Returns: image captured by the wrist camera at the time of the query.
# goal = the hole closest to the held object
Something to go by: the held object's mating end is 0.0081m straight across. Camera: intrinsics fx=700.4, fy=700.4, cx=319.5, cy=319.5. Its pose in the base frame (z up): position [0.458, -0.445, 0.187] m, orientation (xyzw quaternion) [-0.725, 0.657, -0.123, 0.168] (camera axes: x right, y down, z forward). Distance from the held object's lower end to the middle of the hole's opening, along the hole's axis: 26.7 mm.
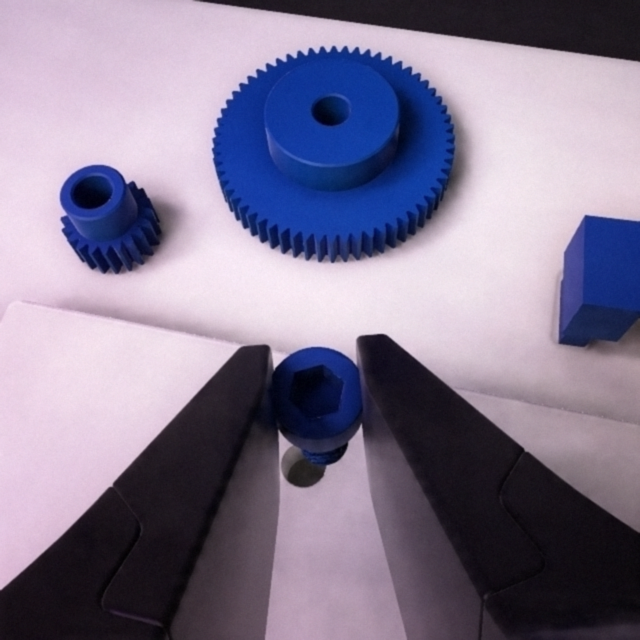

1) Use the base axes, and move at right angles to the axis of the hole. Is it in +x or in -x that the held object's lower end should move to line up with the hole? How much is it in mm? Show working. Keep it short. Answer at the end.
Move right ≈ -5.0 mm, along [0.11, -0.99, 0.00]
Move down in the image ≈ -1.9 mm, along [-0.99, -0.11, 0.00]
x: -5.0 × 0.11 + -1.9 × -0.99 = 1.3 mm
Answer: 1.3 mm +x

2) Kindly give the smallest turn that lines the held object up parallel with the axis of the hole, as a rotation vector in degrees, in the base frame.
[0, 1, 0]

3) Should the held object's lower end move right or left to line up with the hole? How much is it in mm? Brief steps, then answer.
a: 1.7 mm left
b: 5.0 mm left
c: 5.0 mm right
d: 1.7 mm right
Leading end at (323, 441), hole at (303, 464)
Gap along the axis ≈ 26.7 mm
Pushed straight in, it lands at (328, 474)
Its miss has a component of 24.9 px right
Scale that way ≈ 4.94 px/mm
Offset = 24.9 / 4.94 = 5.0 mm
Answer: b

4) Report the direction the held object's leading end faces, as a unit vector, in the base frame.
[0.02, 0.00, -1.00]

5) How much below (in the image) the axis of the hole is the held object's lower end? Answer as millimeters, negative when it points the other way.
1.9

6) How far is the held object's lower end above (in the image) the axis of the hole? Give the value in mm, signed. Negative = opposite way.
-1.9

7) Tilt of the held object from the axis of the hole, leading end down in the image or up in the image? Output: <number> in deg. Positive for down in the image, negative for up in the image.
-1

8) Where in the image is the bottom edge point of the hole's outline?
(303, 487)

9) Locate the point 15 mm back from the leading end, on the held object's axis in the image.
(320, 417)

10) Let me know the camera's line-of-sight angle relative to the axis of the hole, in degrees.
13

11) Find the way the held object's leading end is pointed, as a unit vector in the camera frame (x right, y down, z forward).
[0.04, 0.39, 0.92]
